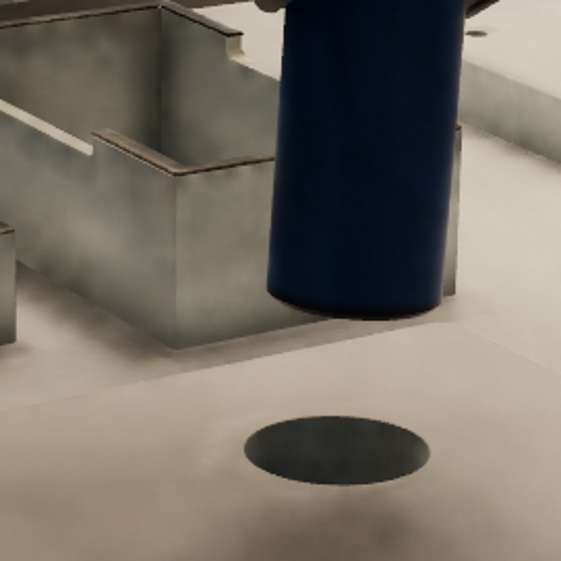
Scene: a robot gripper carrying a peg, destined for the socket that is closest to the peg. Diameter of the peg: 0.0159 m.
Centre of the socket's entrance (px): (337, 448)
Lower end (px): (353, 298)
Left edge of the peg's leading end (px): (265, 292)
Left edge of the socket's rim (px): (244, 446)
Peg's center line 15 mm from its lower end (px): (366, 135)
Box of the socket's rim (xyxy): [244, 415, 429, 483]
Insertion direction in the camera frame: [-0.04, 0.93, 0.37]
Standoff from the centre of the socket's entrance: 16.6 mm
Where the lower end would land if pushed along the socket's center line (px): (349, 469)
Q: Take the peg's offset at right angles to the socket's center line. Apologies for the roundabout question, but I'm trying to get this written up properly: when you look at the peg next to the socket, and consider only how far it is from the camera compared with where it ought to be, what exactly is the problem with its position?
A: It's too close to the camera
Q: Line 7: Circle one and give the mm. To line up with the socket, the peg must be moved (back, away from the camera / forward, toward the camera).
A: Back, away from the camera, 5.1 mm
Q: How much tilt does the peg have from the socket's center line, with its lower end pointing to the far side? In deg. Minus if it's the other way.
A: -5
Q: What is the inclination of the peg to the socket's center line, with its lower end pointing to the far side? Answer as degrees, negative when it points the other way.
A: -5
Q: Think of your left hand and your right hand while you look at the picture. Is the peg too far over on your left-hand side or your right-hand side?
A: It's too far over on the right-hand side.
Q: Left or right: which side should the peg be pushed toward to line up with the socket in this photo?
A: left
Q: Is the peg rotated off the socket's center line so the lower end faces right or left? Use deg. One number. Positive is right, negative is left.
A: -3
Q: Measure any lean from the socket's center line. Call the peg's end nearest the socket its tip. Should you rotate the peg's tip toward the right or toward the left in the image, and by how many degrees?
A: Toward the right, 3°
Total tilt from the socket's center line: 5°
